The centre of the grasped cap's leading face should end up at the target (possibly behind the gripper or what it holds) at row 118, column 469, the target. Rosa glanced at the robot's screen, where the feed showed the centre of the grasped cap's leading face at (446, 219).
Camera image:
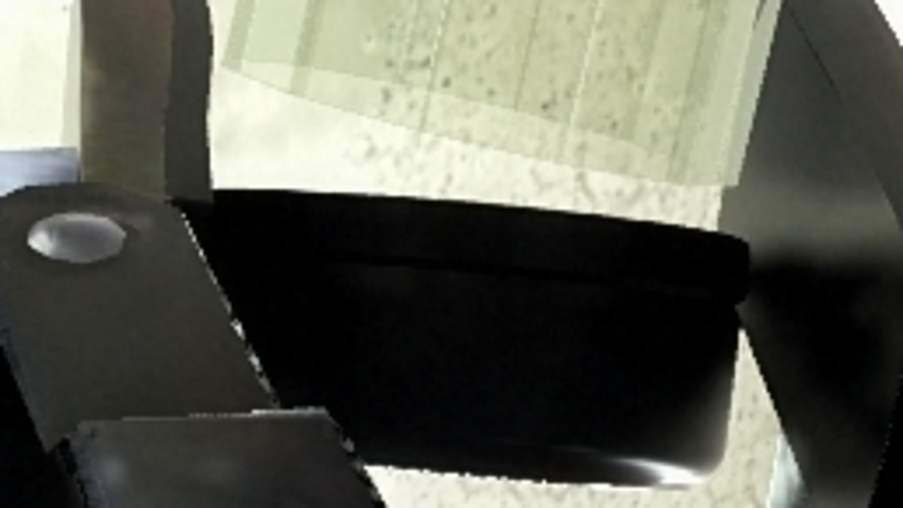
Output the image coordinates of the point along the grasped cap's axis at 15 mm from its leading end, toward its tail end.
(430, 448)

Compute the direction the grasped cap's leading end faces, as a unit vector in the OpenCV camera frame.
[0.09, -0.98, 0.16]

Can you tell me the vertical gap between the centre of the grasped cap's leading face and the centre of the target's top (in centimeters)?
0.7 cm

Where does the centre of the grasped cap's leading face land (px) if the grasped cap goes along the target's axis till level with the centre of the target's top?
(469, 119)

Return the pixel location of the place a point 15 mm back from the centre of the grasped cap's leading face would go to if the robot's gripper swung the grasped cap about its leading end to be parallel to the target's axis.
(395, 436)

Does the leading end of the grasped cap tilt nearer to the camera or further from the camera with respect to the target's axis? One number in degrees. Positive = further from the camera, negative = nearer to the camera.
10.8

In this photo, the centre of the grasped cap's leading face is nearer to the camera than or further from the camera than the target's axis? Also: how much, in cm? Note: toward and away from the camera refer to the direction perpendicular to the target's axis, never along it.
Can't tell exactly from this view: somewhere between 1.0 cm nearer and 0.2 cm further. I'd look again from closer, or from another side.
